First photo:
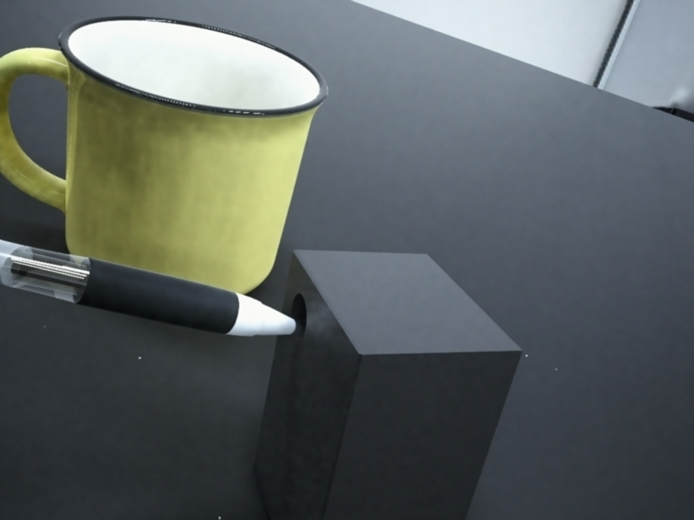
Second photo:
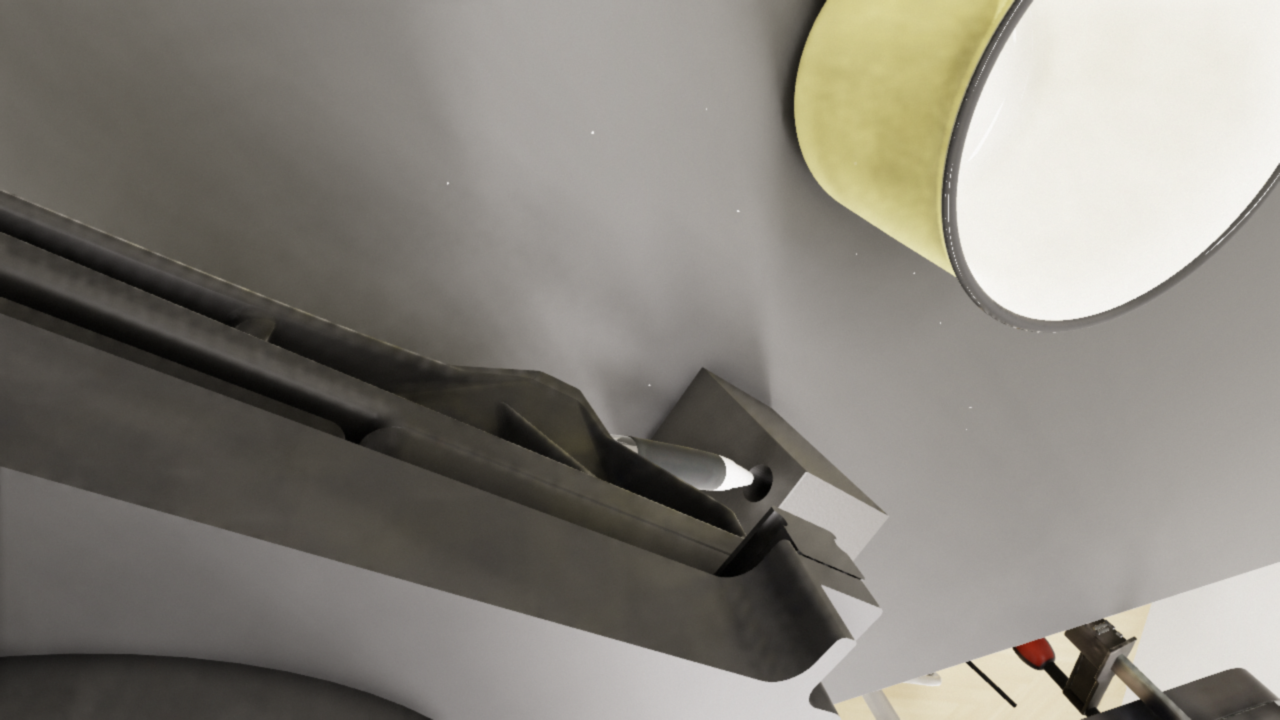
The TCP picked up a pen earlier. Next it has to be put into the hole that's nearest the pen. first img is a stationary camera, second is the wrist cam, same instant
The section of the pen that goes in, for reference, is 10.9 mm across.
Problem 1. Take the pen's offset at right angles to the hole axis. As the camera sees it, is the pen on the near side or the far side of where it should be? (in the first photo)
the far side
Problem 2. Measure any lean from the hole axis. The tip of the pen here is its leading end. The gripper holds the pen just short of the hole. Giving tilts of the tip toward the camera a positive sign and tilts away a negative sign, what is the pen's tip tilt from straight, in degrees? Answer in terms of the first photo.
-12.9°
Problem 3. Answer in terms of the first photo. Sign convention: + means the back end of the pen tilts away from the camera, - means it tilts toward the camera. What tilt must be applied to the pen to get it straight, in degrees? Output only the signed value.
+12.9
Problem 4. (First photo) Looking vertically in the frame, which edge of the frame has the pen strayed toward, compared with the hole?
The bottom edge
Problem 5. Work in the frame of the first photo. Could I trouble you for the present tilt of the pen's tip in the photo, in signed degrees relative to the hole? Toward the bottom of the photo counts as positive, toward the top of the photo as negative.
+11.2°
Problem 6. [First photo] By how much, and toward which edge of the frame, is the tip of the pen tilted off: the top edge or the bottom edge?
11.2° toward the bottom edge
